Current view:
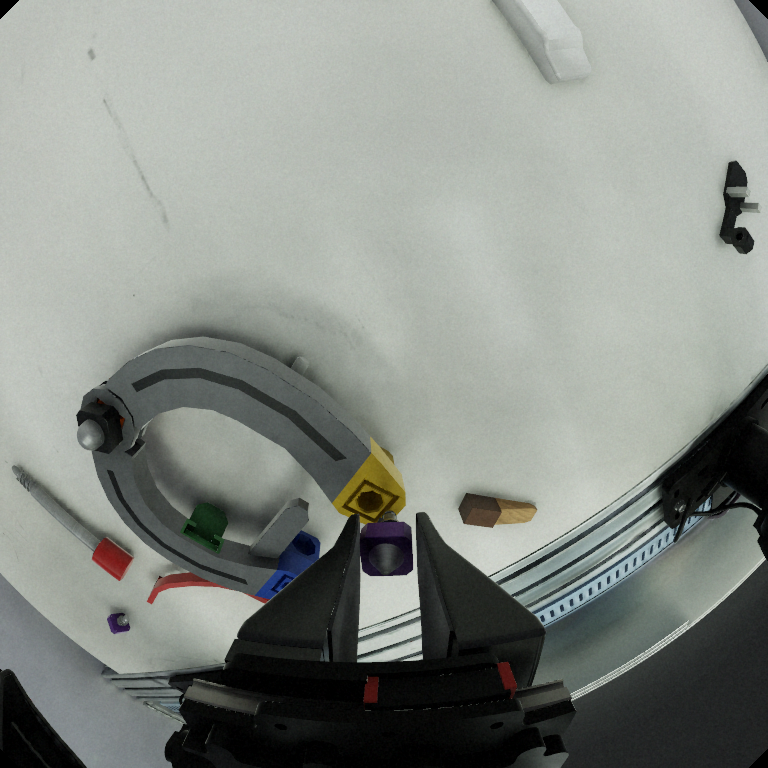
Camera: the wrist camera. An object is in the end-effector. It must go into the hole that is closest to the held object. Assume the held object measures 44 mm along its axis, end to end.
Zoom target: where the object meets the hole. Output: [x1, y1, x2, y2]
[340, 460, 460, 580]
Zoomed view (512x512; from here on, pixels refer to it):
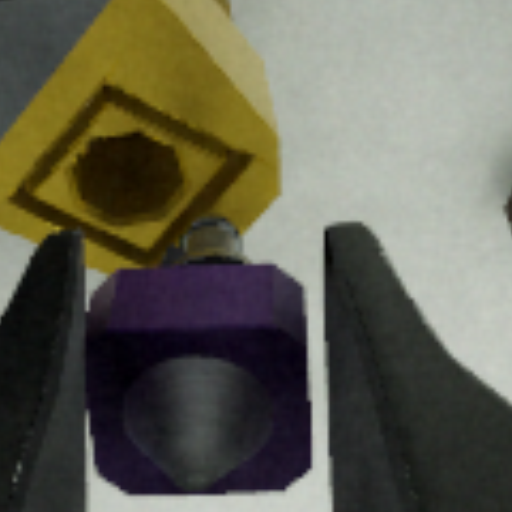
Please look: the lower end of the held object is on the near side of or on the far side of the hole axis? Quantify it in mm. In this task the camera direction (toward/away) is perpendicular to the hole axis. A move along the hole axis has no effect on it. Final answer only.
Far side, 7.0 mm
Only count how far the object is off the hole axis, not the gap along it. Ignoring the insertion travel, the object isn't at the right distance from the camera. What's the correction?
Bring it closer to the camera.
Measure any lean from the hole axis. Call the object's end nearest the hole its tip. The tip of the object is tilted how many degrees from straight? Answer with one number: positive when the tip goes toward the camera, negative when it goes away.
-10°
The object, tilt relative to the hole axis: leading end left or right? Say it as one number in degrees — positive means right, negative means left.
6
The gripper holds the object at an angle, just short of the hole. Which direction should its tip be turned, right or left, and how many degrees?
Left, 6 degrees
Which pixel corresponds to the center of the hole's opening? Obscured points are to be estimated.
[128, 180]
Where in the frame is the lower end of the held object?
[211, 231]
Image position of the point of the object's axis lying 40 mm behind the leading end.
[195, 454]
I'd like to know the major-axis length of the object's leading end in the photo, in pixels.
55 px
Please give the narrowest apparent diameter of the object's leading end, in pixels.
46 px
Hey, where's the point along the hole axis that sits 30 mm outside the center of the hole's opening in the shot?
[141, 369]
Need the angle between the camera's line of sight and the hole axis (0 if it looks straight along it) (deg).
39°
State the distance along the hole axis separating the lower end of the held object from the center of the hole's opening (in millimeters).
2.2 mm
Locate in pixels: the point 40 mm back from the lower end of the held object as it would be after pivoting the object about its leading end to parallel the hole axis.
[248, 499]
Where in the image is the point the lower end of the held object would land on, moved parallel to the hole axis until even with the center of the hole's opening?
[210, 219]
